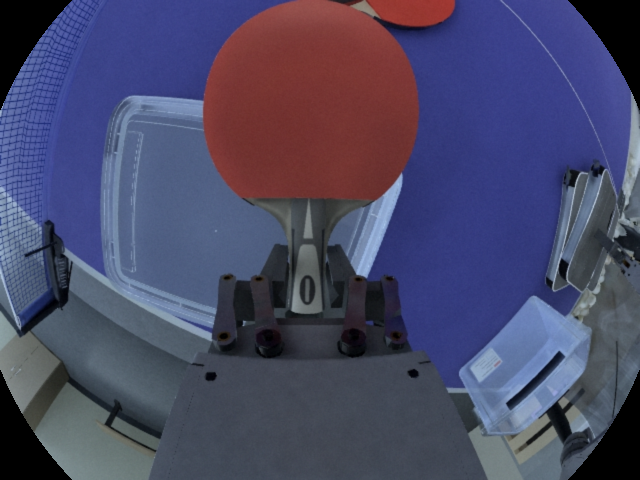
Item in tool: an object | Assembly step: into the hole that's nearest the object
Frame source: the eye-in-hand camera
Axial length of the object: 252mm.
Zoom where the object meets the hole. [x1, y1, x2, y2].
[210, 180, 430, 400]
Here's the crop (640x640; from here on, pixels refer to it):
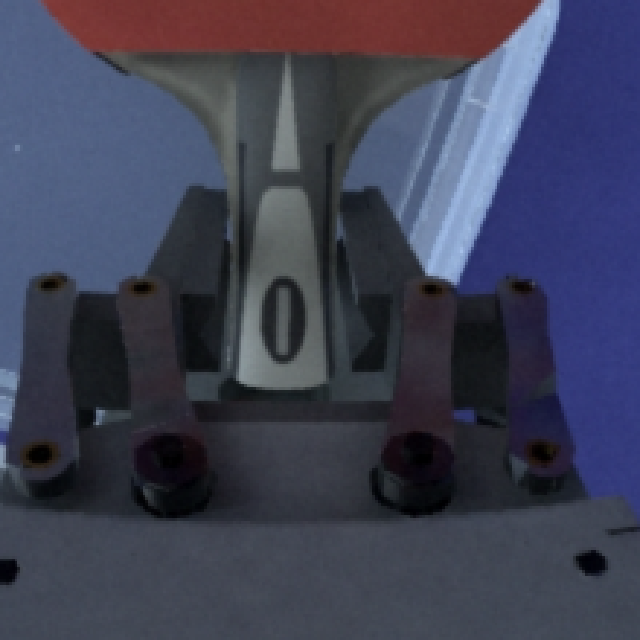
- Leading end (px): [282, 366]
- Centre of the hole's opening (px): [274, 392]
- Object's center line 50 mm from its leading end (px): [283, 225]
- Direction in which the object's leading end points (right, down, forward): [-0.04, 0.92, 0.40]
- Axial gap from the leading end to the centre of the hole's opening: 10 mm
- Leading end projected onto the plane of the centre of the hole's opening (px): [282, 389]
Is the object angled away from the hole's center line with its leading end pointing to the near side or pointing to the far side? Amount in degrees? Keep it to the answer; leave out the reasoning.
Far side, 4 degrees
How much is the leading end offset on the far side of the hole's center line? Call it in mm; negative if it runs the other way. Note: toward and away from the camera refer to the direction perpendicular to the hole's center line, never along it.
2
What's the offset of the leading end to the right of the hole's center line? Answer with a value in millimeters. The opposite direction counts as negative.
3
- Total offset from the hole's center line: 3 mm
